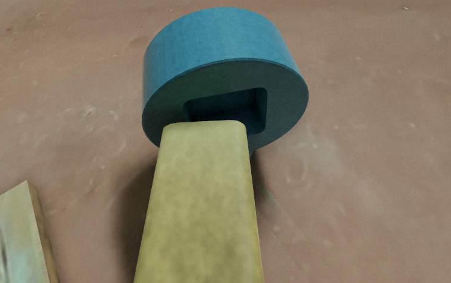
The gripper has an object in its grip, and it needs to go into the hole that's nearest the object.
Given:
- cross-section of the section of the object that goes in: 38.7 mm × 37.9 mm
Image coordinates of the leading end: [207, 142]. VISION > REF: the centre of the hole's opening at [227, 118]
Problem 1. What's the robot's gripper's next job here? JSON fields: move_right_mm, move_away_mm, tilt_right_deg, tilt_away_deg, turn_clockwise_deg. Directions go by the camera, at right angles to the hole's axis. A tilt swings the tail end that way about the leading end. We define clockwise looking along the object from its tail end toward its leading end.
{"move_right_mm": 11.3, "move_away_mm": -4.5, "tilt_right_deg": 9, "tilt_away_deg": 4, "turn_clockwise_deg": 1}

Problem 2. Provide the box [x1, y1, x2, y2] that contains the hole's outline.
[180, 85, 267, 146]

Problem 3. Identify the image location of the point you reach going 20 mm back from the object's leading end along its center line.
[206, 184]

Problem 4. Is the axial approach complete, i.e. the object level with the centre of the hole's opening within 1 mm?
no

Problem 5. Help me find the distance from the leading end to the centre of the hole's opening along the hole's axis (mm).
8

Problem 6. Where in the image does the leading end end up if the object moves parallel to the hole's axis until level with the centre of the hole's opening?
[205, 127]

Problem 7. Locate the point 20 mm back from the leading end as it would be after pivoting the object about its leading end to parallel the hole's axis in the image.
[214, 184]

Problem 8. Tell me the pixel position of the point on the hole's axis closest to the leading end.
[230, 132]
